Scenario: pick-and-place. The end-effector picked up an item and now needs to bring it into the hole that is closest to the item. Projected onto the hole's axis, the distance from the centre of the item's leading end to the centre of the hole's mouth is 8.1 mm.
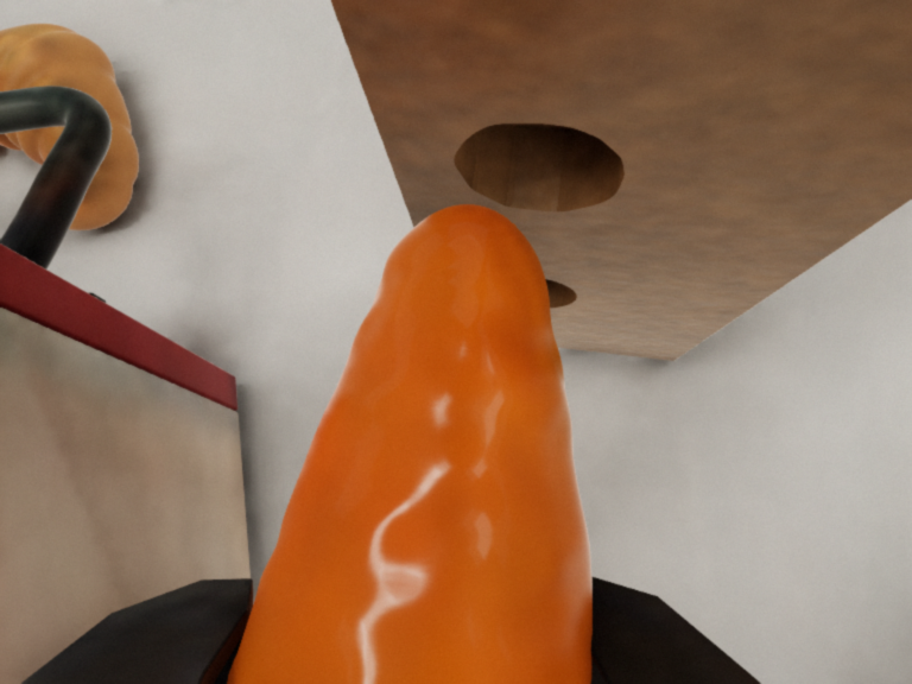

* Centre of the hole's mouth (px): (539, 172)
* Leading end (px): (475, 210)
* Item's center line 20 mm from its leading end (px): (450, 410)
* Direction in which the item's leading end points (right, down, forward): [0.12, -0.97, 0.19]
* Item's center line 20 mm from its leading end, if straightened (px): (446, 409)
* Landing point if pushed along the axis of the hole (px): (485, 137)
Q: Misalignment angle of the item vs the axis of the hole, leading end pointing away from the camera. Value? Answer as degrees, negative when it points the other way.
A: -1
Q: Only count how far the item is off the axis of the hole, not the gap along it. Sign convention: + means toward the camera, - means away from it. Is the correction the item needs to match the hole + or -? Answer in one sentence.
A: The correction is -.
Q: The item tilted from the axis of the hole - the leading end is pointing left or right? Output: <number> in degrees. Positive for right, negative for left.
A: -1
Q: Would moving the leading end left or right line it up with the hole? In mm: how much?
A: 6.2 mm right
